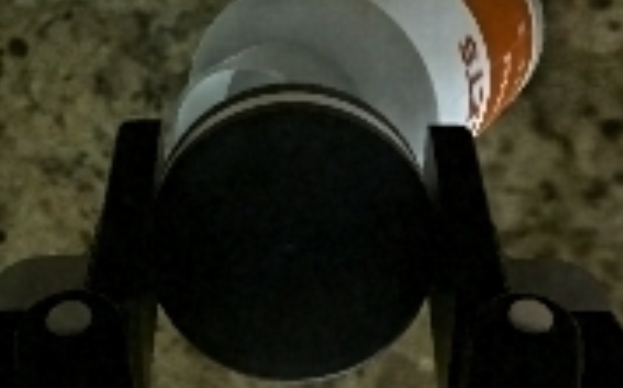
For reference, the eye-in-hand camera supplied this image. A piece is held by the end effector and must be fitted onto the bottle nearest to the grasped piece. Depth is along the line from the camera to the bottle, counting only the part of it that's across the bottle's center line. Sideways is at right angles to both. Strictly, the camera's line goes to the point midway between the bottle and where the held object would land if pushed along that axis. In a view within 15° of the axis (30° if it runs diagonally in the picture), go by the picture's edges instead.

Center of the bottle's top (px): (249, 152)

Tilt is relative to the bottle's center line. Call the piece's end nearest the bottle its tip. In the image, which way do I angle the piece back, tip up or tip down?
Tip down

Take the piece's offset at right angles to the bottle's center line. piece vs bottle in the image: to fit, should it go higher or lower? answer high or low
high
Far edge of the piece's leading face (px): (196, 300)
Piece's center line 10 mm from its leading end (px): (292, 239)

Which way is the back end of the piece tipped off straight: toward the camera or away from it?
The back end is tipped toward the camera.

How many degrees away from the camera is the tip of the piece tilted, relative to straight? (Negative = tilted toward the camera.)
21°
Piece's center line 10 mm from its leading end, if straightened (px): (260, 237)

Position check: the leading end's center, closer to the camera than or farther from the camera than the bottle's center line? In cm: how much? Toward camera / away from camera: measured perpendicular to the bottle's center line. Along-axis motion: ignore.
Closer, 1.39 cm

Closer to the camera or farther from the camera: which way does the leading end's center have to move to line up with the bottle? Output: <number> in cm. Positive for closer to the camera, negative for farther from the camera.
-1.39
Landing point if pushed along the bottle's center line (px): (346, 165)
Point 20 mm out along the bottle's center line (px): (188, 194)
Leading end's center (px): (291, 211)
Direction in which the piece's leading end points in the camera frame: [-0.02, -0.19, 0.98]
